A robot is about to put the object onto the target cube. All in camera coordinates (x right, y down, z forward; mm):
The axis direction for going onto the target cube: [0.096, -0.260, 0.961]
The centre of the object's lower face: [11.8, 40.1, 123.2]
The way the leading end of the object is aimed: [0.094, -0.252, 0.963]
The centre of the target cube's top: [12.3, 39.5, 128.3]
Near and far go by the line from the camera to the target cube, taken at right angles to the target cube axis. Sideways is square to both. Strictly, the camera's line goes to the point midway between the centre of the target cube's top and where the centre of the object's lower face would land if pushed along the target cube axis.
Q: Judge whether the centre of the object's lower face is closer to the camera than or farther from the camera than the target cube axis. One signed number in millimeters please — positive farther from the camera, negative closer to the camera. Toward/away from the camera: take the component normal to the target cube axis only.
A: -0.8
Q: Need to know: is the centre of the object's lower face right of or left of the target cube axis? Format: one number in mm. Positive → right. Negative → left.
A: 0.0
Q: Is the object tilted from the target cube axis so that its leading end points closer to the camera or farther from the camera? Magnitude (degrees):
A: 0°
